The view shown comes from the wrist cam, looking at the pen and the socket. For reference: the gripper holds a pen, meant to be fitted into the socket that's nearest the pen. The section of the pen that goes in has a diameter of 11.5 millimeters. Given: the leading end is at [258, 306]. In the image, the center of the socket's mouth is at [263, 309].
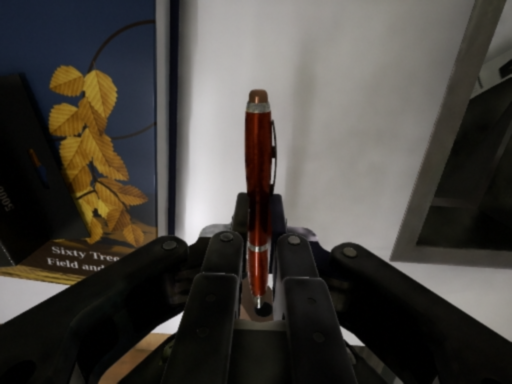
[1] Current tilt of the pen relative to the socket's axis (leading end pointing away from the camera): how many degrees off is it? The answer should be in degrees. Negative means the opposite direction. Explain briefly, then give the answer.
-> If it were straight, the pen would be seen about 43° from end-on
It's seen about 37° from end-on
Its tail end leans 43 - 37 = 6° towards the camera, so its leading end points away from the camera
Answer: 6
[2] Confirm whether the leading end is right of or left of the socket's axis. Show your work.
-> Leading end at [258, 306], socket at [263, 309]
Gap along the axis ≈ 5.0 mm
Pushed straight in, it lands at [258, 311]
Its miss has a component of 4.9 px left
Scale that way ≈ 1.47 px/mm
Offset = 4.9 / 1.47 = 3.3 mm
Answer: Left
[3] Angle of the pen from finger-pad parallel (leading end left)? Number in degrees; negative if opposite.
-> -3
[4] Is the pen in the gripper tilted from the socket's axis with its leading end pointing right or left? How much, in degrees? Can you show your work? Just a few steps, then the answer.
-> Leading end at [258, 306]
50 mm back along its center line: [257, 248]
If it were straight, that would be at [259, 243]
The difference has a component of 1.1 px left
At about 1.72 px/mm, that's 1.1 / 1.72 = 0.6 mm
Its tail end leans asin(0.6 / 50) = 1° that way, so its leading end points right
Answer: 1° right
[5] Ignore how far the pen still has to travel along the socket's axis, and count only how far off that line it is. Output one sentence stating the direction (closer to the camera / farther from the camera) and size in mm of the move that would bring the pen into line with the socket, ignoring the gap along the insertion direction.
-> Move it 2.1 mm farther from the camera.
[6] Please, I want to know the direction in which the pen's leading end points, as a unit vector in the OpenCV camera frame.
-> [0.01, 0.87, 0.49]
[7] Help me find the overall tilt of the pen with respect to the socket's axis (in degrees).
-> 6
